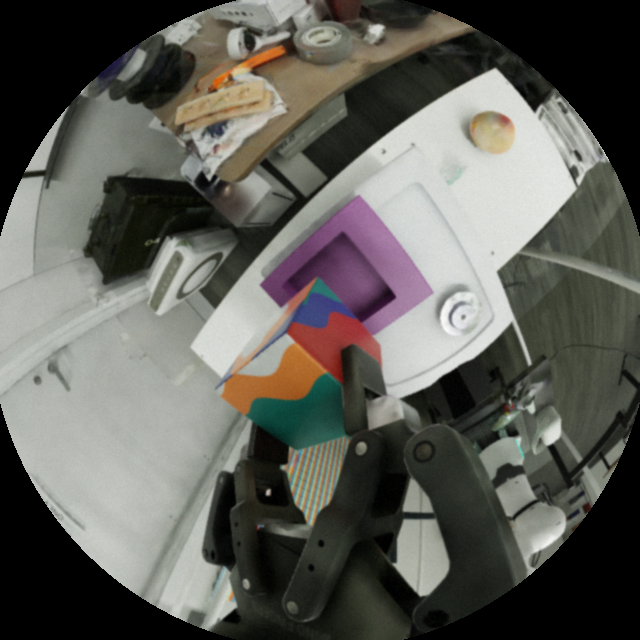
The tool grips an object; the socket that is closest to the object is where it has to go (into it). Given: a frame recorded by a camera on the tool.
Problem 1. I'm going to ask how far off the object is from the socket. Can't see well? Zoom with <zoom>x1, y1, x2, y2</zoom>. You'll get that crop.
<zoom>180, 160, 460, 440</zoom>
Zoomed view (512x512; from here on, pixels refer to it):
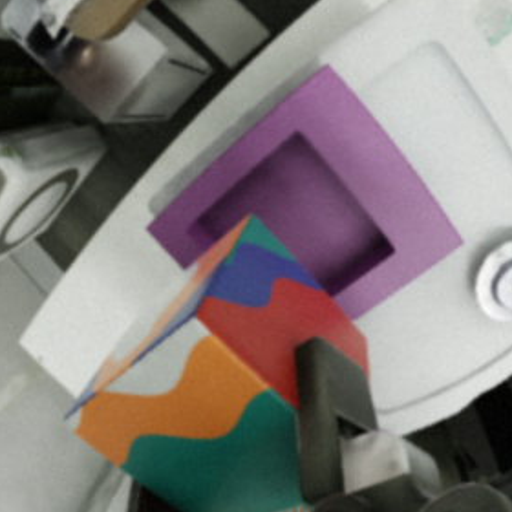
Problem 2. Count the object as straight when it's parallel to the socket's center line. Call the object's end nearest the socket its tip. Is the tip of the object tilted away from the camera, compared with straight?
No
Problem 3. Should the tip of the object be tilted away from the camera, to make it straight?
Yes
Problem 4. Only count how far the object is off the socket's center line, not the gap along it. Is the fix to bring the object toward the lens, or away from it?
Toward the lens, 21 mm.
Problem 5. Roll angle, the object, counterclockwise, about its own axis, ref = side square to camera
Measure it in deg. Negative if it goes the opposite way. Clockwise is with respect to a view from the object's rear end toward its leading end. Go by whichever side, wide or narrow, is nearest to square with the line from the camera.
-31
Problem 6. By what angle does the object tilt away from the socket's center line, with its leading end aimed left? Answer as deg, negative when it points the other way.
0
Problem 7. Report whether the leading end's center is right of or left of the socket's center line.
Left
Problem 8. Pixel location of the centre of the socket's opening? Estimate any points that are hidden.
(289, 239)
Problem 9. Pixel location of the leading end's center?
(250, 324)
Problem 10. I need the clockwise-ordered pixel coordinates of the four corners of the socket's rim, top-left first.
(183, 229), (297, 128), (396, 251), (280, 334)
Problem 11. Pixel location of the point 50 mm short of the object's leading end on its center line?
(212, 436)
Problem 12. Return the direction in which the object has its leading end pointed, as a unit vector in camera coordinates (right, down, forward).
[0.17, -0.49, 0.86]
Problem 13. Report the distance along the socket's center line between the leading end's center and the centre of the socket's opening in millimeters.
39 mm
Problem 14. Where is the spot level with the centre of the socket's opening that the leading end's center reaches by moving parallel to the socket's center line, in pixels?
(265, 280)
